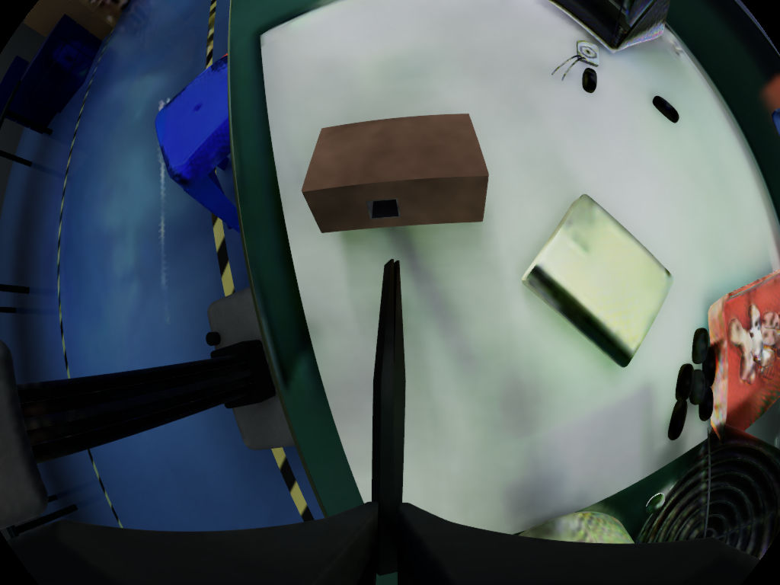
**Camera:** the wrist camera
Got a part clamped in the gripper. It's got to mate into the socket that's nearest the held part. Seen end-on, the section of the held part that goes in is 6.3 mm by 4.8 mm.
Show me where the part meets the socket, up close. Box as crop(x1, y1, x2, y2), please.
crop(250, 80, 510, 340)
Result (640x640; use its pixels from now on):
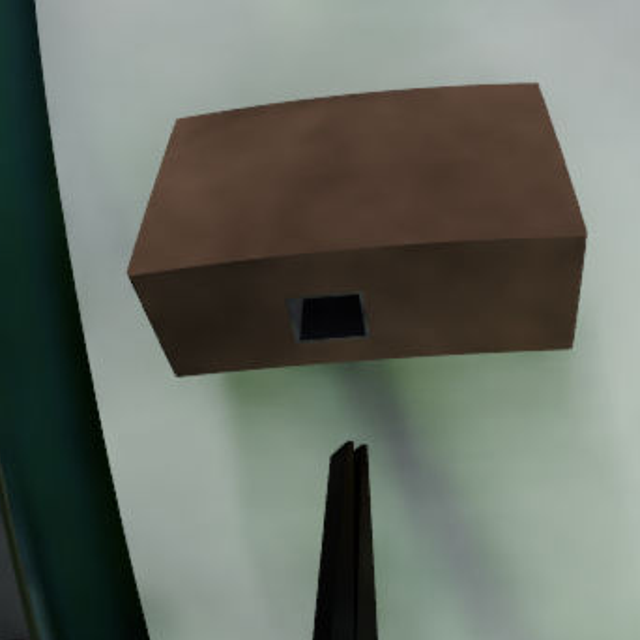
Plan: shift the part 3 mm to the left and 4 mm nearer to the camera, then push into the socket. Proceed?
No. That move goes the wrong way. Tilt the part's rear end 5° nearer to the camera, pivoting on its leading end. Turn it 37° anticlockwise, as seen from its rear end. Shift the part 3 mm to the left and 4 mm further from the camera. Then push it straight in.
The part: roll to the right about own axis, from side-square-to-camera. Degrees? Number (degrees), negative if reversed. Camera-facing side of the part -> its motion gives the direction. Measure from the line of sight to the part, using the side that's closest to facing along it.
29
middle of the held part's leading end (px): [348, 450]
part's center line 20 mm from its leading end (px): [345, 599]
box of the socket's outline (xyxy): [288, 294, 366, 341]
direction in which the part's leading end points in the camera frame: [0.02, -0.91, 0.41]
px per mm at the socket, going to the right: 6.5
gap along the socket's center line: 27 mm
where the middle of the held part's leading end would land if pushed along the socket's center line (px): [351, 301]
